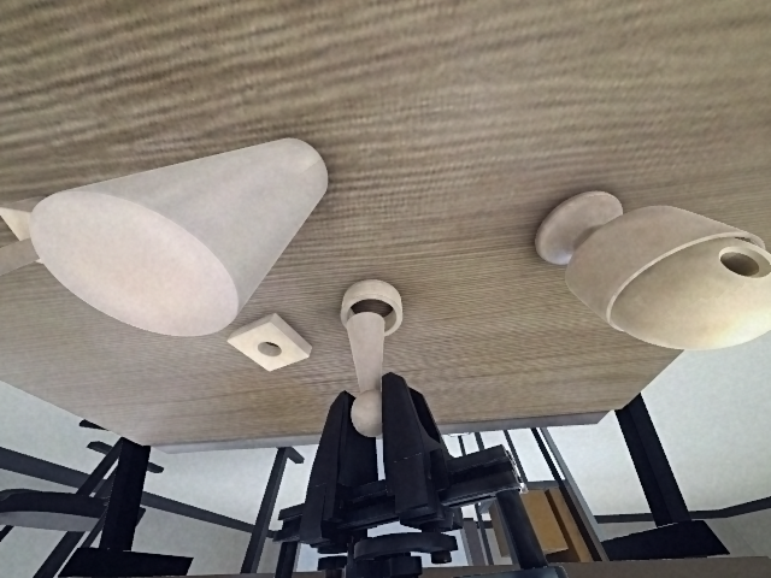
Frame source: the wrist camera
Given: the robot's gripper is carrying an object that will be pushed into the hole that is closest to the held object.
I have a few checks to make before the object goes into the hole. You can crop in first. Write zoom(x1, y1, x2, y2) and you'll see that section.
zoom(260, 280, 480, 500)
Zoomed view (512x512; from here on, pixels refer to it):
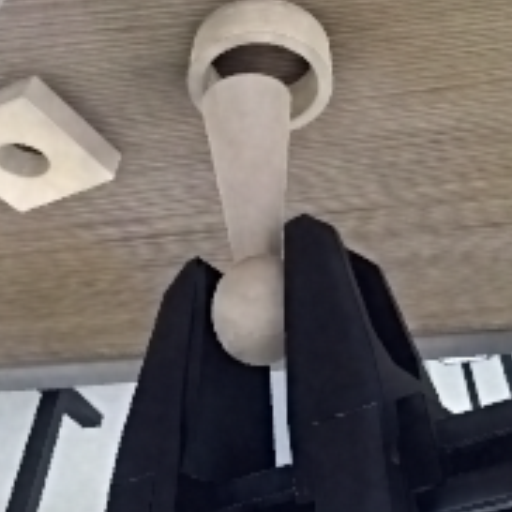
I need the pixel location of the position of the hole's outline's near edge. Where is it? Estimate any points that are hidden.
(263, 43)
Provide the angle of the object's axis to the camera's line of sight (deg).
53
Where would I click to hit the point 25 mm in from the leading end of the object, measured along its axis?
(252, 185)
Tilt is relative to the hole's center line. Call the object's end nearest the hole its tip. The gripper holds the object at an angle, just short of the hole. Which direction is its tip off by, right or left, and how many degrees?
Left, 6 degrees
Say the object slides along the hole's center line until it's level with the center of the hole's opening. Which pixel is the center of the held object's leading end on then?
(247, 87)
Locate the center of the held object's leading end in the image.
(246, 101)
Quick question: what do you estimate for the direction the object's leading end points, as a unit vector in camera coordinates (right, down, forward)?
[-0.12, -0.69, 0.71]
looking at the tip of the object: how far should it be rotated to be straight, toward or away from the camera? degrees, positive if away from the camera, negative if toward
+6°
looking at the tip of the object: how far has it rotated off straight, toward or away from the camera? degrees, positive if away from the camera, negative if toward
-6°
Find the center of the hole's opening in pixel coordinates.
(260, 88)
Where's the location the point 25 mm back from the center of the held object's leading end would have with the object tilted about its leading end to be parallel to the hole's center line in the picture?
(241, 179)
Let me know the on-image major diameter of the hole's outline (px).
116
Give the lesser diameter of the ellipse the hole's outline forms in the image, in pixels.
83
